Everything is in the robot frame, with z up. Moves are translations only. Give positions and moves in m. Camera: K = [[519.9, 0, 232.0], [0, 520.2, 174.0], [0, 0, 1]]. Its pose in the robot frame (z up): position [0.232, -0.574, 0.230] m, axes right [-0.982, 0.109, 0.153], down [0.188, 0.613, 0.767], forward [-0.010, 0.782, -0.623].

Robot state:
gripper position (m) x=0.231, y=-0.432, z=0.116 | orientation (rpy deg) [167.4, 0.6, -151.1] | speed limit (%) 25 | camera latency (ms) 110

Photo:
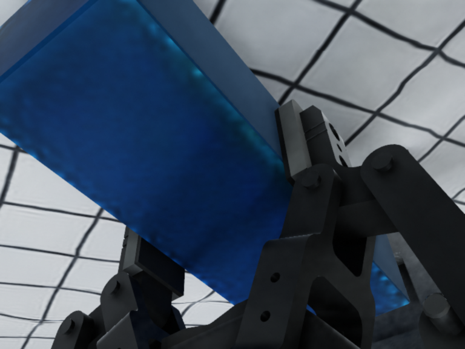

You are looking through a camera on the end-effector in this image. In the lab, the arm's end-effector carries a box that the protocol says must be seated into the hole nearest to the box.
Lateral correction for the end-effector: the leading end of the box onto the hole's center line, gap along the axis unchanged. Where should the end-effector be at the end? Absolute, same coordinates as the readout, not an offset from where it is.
x=0.231, y=-0.432, z=0.116
